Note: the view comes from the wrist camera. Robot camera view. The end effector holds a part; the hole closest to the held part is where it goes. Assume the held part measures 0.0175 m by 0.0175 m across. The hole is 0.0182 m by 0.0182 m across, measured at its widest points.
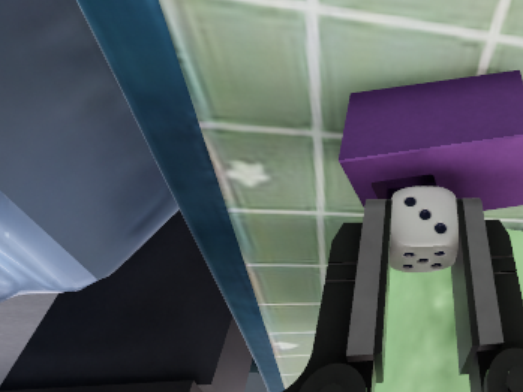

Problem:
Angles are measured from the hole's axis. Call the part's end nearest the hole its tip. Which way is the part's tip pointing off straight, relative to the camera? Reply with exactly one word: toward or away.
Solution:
toward

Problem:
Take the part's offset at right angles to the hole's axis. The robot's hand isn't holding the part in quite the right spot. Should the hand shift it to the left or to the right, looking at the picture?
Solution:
It should shift it to the left.

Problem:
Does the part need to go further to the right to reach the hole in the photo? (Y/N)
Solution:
N

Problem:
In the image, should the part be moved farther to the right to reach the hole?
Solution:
No

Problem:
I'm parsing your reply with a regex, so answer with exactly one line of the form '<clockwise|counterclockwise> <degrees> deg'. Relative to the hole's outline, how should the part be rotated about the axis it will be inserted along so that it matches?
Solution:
counterclockwise 14 deg

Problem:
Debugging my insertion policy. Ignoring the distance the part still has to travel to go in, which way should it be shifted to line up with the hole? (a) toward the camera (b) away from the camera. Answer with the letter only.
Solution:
b
